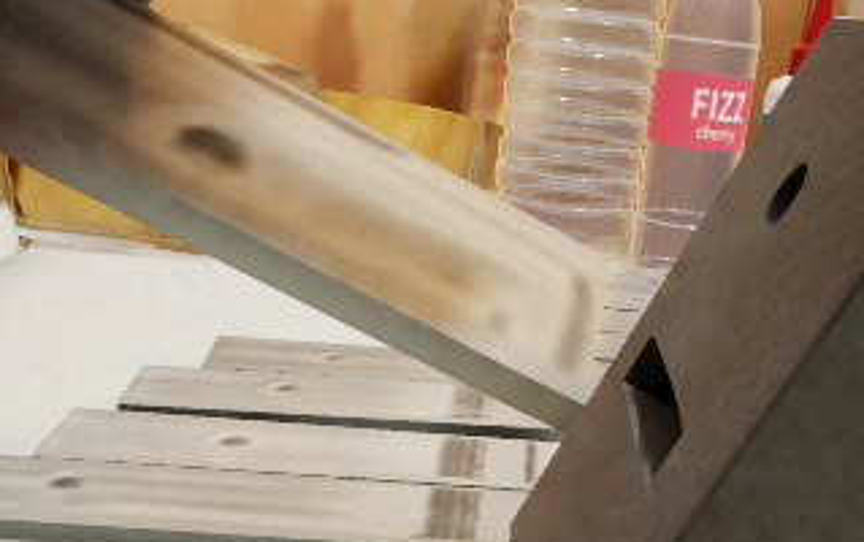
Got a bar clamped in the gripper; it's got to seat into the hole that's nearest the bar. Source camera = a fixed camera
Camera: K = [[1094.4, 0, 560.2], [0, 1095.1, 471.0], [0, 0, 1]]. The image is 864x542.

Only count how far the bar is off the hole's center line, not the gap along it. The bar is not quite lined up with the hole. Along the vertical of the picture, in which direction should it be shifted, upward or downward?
Downward
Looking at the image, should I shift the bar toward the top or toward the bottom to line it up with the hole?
Shift it toward the bottom of the image.
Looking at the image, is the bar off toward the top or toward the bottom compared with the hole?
It's off toward the top of the image.
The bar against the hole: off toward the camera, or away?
away
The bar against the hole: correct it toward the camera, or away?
toward the camera
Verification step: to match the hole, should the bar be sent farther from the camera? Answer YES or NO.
NO
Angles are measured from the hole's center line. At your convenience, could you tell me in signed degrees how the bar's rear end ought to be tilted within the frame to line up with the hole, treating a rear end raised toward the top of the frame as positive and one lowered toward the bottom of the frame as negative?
+2°
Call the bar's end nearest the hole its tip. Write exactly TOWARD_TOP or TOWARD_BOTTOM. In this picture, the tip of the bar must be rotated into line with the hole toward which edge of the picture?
TOWARD_BOTTOM
